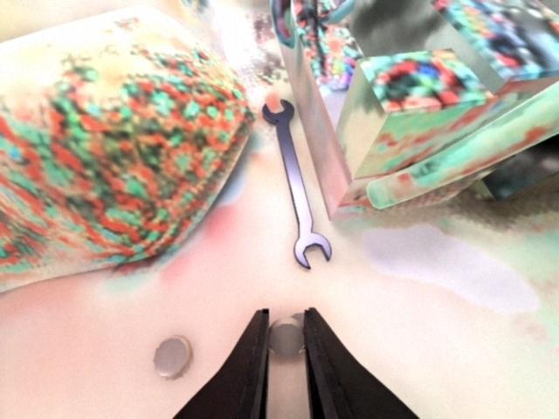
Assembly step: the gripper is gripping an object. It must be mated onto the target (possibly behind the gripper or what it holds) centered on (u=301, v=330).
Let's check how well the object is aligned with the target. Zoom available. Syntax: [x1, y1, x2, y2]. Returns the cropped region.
[230, 280, 340, 390]
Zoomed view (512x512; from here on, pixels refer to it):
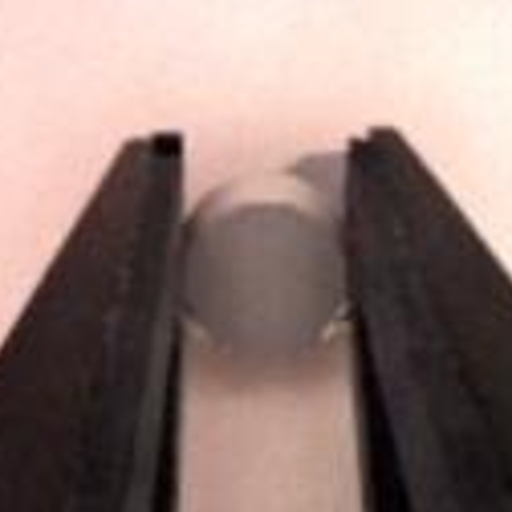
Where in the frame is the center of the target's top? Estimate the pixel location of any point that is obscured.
[333, 233]
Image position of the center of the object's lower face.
[264, 246]
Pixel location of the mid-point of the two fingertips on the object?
[263, 190]
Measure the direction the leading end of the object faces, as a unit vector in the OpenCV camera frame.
[0.00, -0.07, 1.00]
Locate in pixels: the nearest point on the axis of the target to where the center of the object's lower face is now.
[338, 239]
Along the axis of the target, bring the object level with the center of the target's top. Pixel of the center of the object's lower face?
[262, 240]
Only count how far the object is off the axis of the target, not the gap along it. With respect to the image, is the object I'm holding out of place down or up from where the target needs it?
down
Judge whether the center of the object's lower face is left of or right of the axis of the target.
left
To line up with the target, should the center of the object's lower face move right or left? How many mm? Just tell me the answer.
6.9 mm right
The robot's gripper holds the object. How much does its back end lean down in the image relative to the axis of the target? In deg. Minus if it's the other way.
29
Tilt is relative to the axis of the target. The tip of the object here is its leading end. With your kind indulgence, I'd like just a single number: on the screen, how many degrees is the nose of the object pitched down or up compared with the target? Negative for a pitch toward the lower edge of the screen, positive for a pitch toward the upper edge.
+29°
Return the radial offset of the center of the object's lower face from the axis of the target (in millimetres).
7.0
